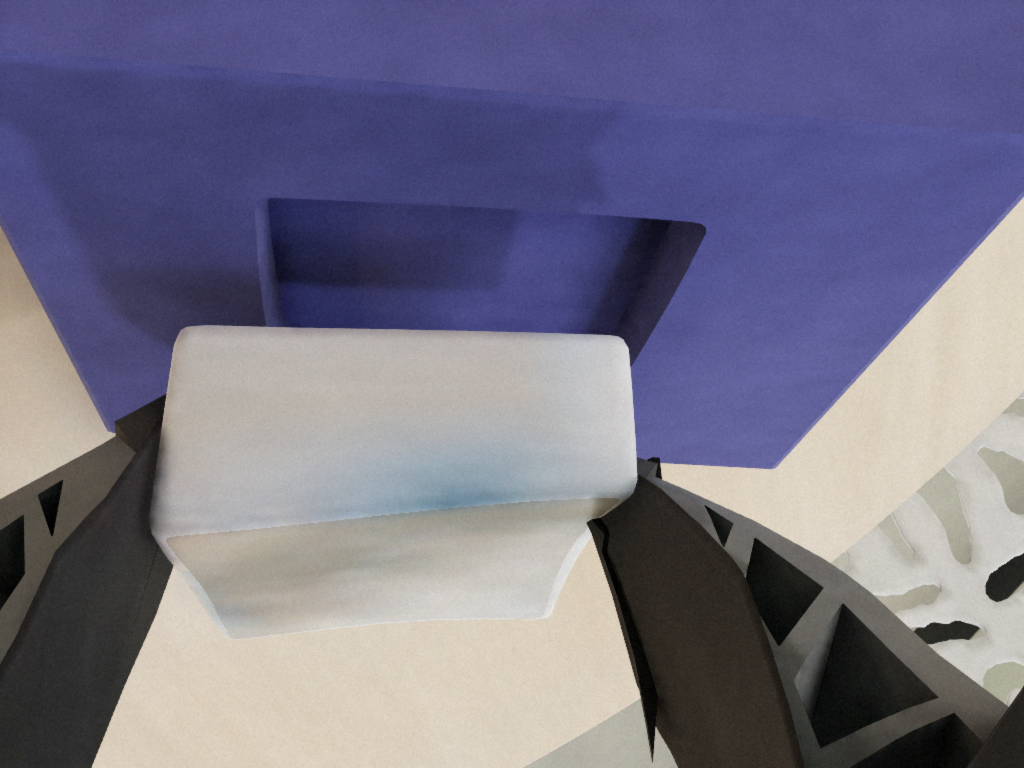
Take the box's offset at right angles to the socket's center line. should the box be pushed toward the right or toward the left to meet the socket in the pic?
toward the right
